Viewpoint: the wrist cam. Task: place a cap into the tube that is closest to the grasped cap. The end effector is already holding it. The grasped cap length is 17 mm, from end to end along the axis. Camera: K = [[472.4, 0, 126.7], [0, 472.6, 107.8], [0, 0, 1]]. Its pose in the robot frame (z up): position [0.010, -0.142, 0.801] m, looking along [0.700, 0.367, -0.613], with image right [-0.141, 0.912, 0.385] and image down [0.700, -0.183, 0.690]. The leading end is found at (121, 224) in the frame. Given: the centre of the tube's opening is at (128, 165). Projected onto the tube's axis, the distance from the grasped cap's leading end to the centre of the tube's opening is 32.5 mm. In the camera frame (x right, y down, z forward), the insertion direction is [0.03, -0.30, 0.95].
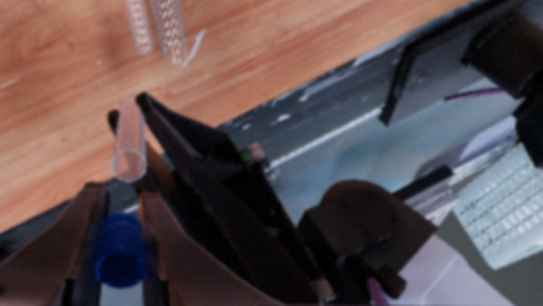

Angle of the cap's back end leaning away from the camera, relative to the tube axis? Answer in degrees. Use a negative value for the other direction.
10.2
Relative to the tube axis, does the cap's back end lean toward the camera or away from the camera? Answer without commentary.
Away
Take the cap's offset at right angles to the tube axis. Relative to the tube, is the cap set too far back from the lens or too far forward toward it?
Too far back from the lens, 3.2 mm.
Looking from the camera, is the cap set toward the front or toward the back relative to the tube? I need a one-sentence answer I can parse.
It is set toward the back.
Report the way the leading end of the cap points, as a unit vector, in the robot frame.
[0.30, 0.42, -0.86]
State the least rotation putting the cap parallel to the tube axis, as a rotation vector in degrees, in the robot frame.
[2, -9, -4]
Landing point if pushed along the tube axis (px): (125, 174)
